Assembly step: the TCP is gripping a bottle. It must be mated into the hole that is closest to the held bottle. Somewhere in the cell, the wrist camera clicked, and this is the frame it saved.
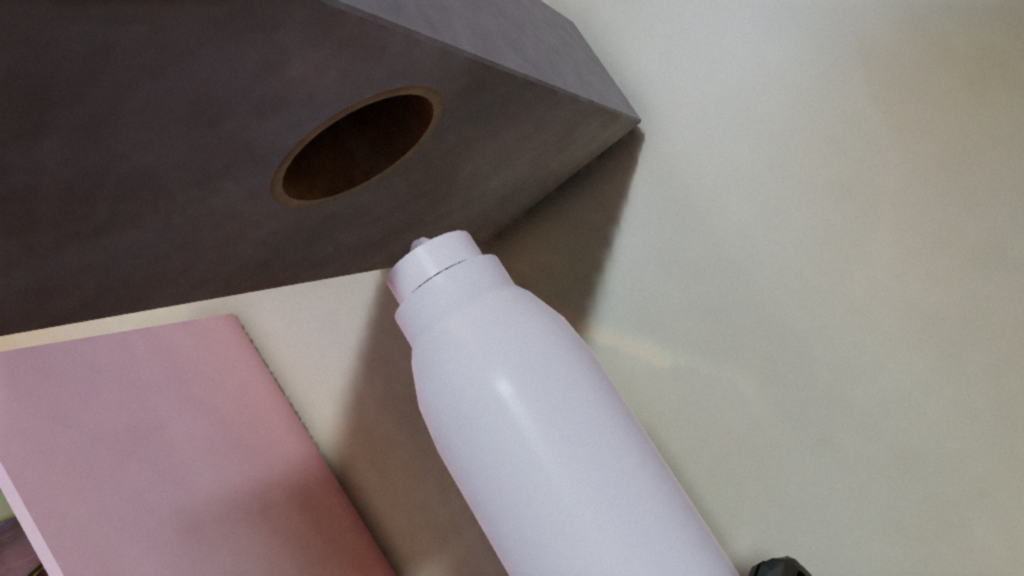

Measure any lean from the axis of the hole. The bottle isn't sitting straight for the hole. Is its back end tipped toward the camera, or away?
Toward

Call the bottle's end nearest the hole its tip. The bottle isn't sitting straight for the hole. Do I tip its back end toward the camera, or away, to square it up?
Away
